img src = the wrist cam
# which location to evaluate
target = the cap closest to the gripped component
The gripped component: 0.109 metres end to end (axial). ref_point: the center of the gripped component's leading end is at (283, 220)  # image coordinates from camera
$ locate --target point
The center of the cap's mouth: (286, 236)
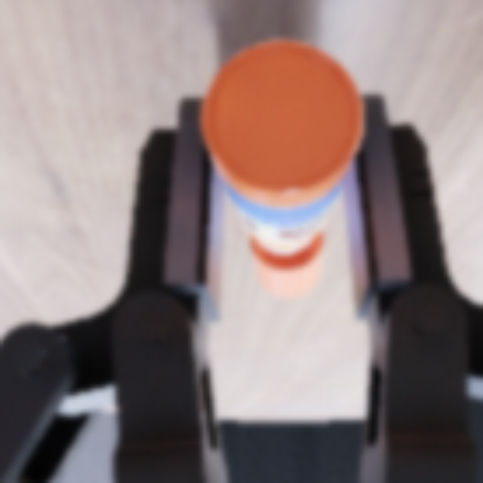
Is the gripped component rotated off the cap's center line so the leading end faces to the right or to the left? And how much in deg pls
0.5° left
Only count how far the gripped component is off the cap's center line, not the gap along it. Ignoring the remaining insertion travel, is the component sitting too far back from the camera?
No.
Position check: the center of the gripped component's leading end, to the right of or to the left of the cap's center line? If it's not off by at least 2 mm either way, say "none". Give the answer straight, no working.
none
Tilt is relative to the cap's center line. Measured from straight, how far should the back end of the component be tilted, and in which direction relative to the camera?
14.3°, away from the camera
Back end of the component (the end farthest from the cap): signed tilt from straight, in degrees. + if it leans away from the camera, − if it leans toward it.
-14.3°
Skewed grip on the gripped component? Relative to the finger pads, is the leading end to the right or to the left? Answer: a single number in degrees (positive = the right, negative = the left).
0.2
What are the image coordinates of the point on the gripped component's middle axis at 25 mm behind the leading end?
(283, 207)
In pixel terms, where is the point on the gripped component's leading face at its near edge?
(285, 253)
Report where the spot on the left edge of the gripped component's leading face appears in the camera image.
(249, 222)
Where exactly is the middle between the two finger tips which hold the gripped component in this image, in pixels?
(283, 152)
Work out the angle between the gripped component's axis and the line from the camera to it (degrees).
8.2
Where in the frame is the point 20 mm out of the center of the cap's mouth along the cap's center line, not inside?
(285, 213)
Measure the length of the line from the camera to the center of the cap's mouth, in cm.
22.6 cm
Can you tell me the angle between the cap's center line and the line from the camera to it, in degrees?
21.1
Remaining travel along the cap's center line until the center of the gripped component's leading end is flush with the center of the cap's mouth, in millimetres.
Hard to tell at this size: probably 12 to 35 mm. A closer look would help.
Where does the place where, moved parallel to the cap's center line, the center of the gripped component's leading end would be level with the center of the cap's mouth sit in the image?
(285, 246)
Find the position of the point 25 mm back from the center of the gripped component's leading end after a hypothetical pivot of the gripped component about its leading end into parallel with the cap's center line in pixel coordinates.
(281, 185)
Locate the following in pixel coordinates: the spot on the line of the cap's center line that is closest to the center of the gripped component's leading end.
(284, 208)
